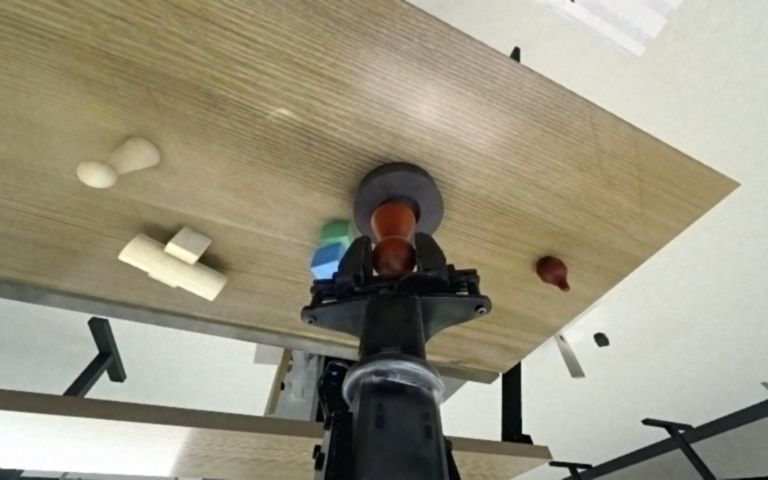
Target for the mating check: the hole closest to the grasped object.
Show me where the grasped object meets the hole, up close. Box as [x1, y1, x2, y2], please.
[320, 180, 480, 340]
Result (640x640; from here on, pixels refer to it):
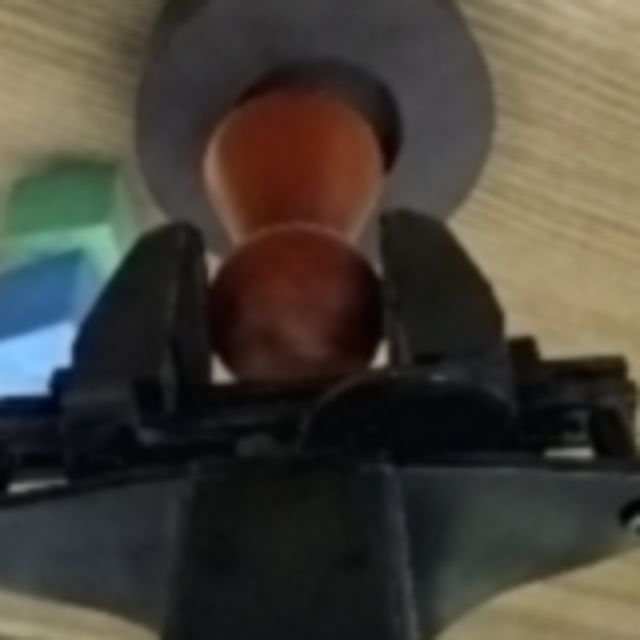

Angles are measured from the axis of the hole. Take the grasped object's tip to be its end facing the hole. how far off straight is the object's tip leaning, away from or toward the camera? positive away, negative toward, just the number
+6°

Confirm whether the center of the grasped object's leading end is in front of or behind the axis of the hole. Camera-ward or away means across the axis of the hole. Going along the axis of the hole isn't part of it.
In front

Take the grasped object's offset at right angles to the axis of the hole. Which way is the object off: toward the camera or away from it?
Toward the camera, 4.9 mm.

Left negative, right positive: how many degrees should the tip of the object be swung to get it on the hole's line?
-3°

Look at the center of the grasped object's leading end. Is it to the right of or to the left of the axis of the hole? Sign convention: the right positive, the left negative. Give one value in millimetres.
-6.1

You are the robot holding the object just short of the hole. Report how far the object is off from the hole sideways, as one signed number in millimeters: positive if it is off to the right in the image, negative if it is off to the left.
-6.1 mm
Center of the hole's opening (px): (315, 137)
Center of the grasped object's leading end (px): (293, 170)
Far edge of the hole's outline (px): (325, 209)
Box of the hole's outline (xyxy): [227, 57, 403, 210]
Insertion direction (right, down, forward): [-0.04, -0.59, 0.81]
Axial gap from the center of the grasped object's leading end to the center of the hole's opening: 20.5 mm
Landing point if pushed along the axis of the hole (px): (287, 124)
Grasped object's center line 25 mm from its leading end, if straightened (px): (301, 236)
